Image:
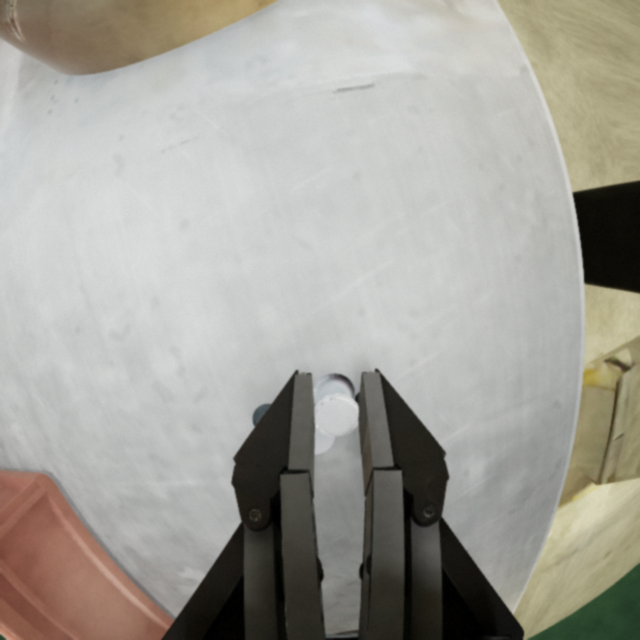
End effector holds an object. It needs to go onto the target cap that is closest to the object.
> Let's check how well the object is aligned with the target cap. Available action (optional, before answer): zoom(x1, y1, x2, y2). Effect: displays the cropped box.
zoom(290, 340, 390, 440)
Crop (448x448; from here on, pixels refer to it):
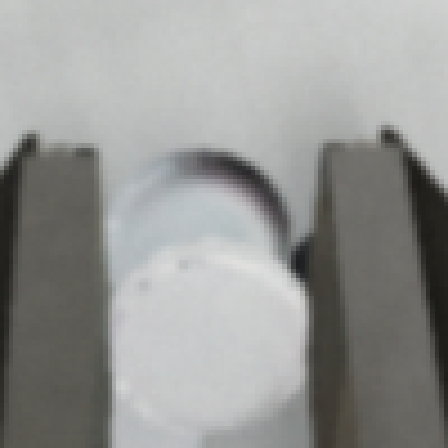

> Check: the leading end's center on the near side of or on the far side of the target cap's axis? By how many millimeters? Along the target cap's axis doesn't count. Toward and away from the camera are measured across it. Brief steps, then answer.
Leading end at x=208, y=333, target cap at x=198, y=247
Gap along the axis ≈ 14.6 mm
Pushed straight on, it lands at x=199, y=265
Its miss has a component of 18.1 px to the far side
Scale that way ≈ 8.9 px/mm
Offset = 18.1 / 8.9 = 2.0 mm
=> 2.0 mm to the far side
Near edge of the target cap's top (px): x=185, y=158
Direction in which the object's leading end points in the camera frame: [-0.03, -0.19, 0.98]
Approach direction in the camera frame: [-0.02, -0.19, 0.98]
